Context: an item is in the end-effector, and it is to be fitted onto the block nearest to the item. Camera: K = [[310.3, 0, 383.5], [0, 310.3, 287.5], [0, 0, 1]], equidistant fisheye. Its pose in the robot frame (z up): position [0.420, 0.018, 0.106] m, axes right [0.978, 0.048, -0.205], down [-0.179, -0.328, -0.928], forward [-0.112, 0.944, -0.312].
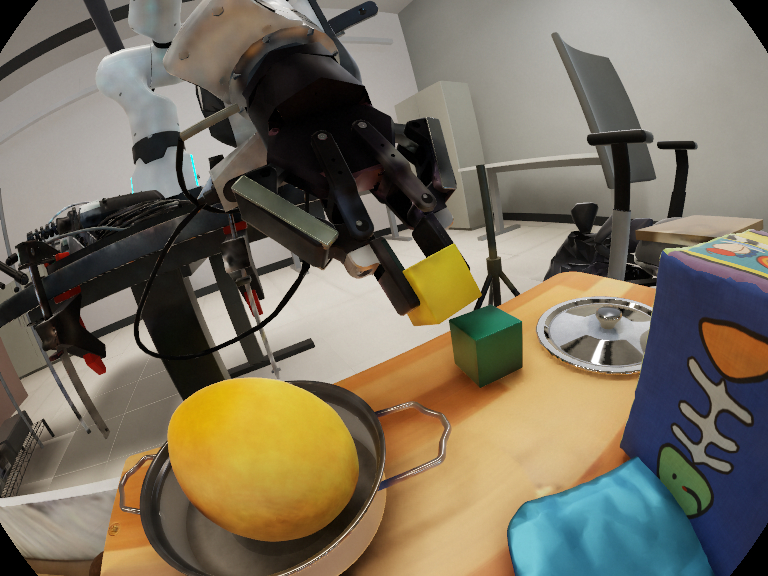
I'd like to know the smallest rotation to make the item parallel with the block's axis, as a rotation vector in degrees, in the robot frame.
[15, 18, 0]

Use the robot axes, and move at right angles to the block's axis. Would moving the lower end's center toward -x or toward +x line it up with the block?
+x

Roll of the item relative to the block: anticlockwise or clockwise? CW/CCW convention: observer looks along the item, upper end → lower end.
Anticlockwise

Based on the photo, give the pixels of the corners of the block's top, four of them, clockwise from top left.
(447, 319), (491, 303), (523, 320), (475, 340)

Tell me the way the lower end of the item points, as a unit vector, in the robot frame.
[0.31, -0.26, -0.91]

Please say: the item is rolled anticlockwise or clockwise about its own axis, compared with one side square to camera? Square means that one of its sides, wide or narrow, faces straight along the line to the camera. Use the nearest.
Anticlockwise

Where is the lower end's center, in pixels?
(446, 312)

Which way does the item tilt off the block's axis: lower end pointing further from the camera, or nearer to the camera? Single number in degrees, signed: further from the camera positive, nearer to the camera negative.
-13.0

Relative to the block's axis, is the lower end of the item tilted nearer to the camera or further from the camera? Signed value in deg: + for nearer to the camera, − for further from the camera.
+13.0

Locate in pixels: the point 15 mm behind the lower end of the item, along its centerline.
(433, 286)

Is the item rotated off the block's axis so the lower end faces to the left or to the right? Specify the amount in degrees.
Right, 20.4°

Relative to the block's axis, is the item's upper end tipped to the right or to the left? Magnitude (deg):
Left, 20.4°

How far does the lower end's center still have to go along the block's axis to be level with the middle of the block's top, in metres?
0.0089 m

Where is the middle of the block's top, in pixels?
(484, 320)

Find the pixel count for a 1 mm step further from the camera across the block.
0.9

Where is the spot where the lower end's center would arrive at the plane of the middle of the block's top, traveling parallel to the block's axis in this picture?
(448, 327)

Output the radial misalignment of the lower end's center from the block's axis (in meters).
0.0195 m
